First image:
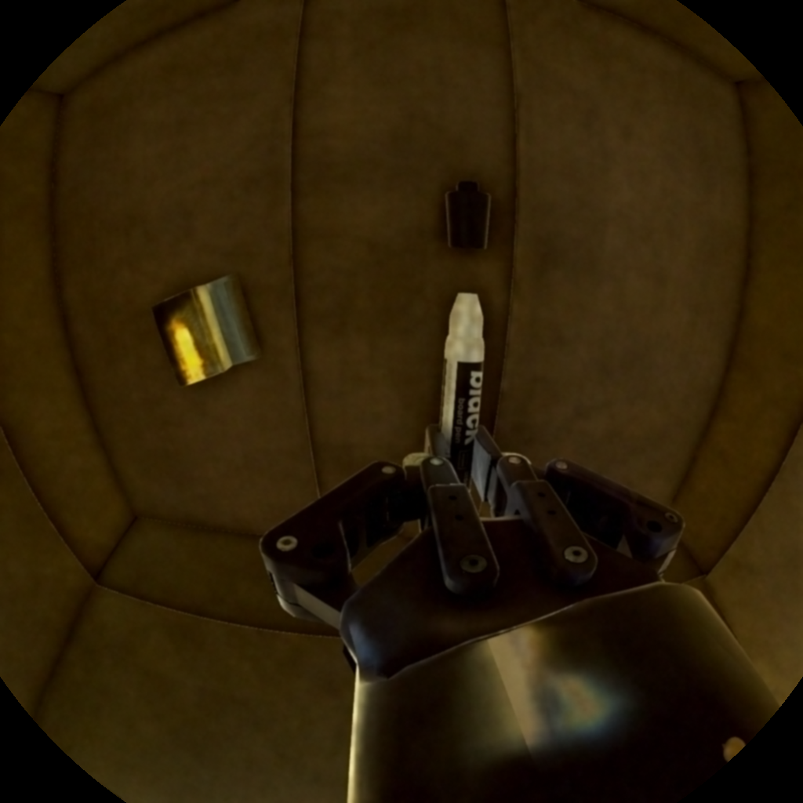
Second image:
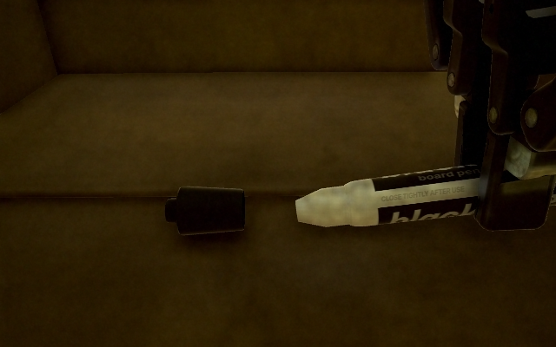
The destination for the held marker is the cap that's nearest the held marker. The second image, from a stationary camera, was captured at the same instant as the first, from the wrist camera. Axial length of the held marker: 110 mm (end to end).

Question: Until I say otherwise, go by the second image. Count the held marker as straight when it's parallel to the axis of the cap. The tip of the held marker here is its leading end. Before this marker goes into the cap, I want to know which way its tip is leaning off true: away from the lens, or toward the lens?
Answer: Away from the lens
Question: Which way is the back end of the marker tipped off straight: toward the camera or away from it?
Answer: The back end is tipped toward the camera.
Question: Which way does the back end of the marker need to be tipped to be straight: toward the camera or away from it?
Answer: The back end needs to be tipped away from the camera.
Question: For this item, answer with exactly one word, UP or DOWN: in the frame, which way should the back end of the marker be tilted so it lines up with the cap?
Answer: DOWN
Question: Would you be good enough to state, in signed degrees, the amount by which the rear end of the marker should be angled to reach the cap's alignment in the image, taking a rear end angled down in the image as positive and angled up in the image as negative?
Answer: +6°
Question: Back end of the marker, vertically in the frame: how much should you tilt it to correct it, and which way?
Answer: 6°, down
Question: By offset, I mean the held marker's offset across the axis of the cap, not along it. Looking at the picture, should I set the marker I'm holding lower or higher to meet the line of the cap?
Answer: higher
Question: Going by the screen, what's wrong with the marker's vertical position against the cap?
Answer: It's low
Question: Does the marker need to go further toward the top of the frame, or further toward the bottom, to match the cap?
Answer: Further toward the top
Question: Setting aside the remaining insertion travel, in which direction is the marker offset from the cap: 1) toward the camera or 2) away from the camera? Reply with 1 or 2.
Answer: 2
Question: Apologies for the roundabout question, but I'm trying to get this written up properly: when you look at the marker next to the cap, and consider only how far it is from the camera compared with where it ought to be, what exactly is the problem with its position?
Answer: It's too far from the camera
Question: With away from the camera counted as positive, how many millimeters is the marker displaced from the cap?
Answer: 1.9 mm
